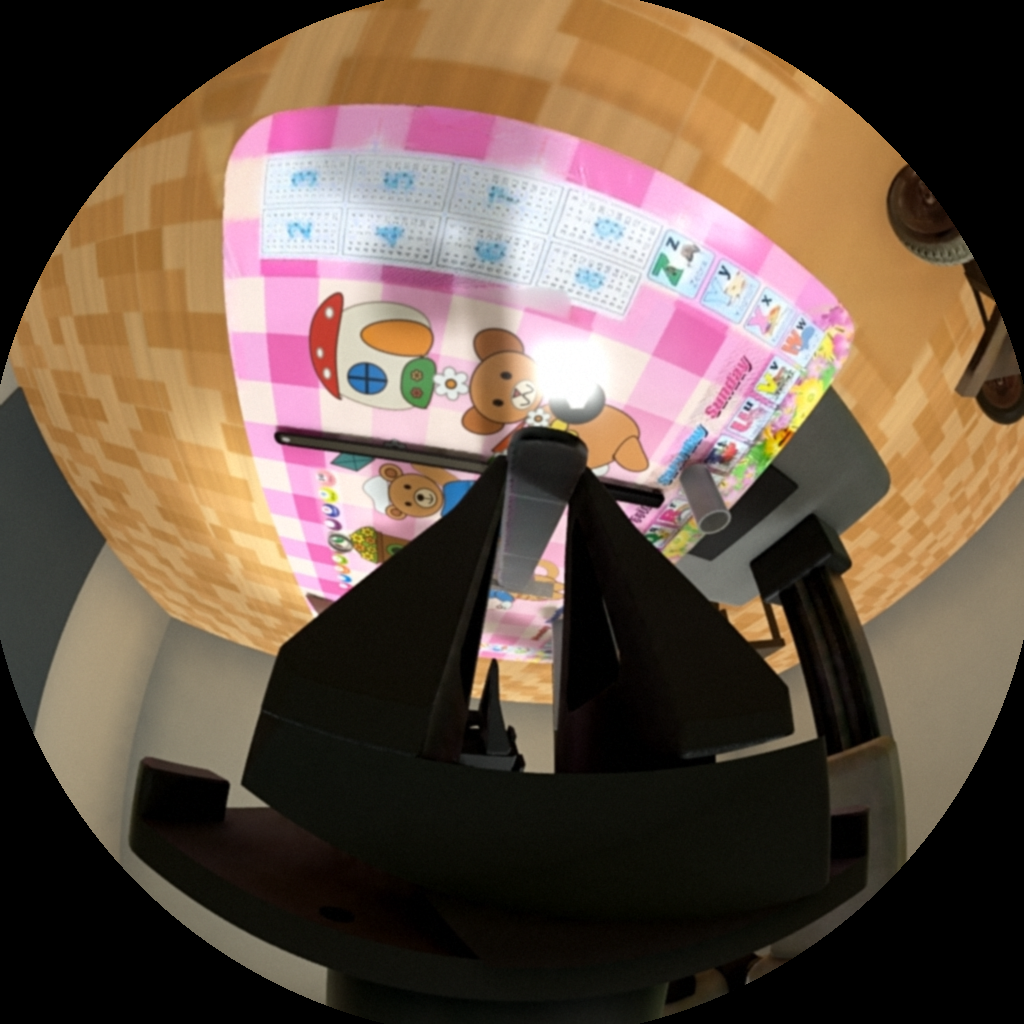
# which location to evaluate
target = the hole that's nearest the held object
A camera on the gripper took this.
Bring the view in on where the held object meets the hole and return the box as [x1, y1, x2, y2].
[470, 520, 570, 620]
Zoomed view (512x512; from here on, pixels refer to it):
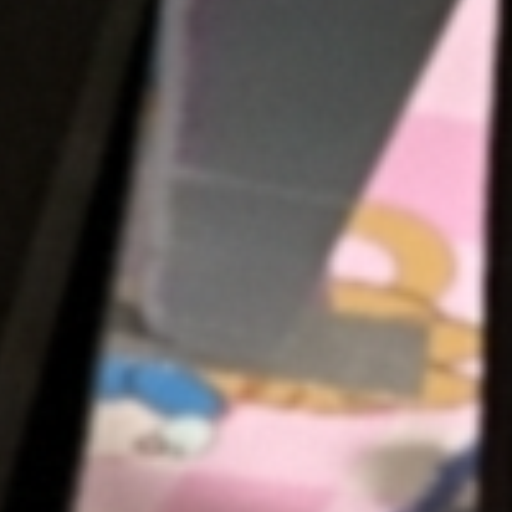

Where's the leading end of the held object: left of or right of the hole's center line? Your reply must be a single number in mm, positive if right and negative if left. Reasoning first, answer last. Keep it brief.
Leading end at (211,337), hole at (178,327)
Gap along the axis ≈ 1.7 mm
Pushed straight in, it lands at (208,337)
Its miss has a component of 30.6 px right
Scale that way ≈ 7.22 px/mm
Offset = 30.6 / 7.22 = 4.2 mm
Answer: 4.2

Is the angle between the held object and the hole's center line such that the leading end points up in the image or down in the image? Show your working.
Leading end at (211,337)
50 mm back along its center line: (234,253)
If it were straight, that would be at (310,342)
The difference has a component of 89.6 px up in the image
At about 9.12 px/mm, that's 89.6 / 9.12 = 9.8 mm
Its back end leans asin(9.8 / 50) = 11° that way, so its leading end points down in the image
Answer: Down

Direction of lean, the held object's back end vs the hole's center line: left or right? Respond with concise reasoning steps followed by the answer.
Leading end at (211,337)
50 mm back along its center line: (234,253)
If it were straight, that would be at (310,342)
The difference has a component of 71.6 px left
At about 8.89 px/mm, that's 71.6 / 8.89 = 8.1 mm
Its back end leans asin(8.1 / 50) = 9° that way, so its leading end points right
Answer: Left

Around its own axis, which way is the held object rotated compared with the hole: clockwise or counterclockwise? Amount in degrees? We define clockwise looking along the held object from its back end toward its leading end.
Clockwise, 4 degrees

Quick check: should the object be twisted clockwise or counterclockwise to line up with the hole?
counterclockwise

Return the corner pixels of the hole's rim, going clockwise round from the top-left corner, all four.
(108,300), (251,322), (246,353), (104,331)

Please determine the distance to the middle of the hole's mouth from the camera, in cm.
25.4 cm

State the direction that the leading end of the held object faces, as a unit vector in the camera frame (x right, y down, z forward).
[-0.05, 0.38, 0.92]

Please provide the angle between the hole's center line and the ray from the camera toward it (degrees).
11 degrees

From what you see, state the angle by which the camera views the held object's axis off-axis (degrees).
11 degrees
